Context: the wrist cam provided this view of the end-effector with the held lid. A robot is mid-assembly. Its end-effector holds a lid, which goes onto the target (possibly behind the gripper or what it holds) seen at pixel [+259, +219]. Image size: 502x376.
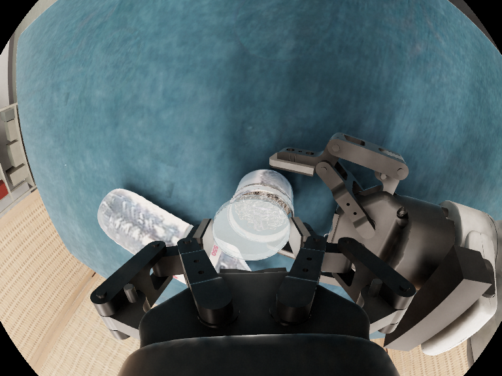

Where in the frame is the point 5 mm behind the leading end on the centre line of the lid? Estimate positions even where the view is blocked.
(251, 232)
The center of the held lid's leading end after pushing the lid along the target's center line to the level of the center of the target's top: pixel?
(253, 219)
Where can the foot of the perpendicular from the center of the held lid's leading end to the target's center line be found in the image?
(258, 228)
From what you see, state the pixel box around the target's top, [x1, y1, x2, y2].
[227, 189, 294, 242]
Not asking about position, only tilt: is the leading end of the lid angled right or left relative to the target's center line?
left
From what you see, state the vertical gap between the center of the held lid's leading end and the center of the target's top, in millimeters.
11.8
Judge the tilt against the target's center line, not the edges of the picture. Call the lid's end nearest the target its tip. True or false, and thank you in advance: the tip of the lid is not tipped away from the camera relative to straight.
False
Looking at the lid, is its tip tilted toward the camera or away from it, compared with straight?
away
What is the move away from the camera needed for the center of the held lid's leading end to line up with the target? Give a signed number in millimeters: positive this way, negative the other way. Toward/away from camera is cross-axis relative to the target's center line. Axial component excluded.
-1.7
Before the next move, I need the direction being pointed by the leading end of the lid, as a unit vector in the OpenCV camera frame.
[-0.02, -0.44, 0.90]
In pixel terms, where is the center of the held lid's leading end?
(251, 228)
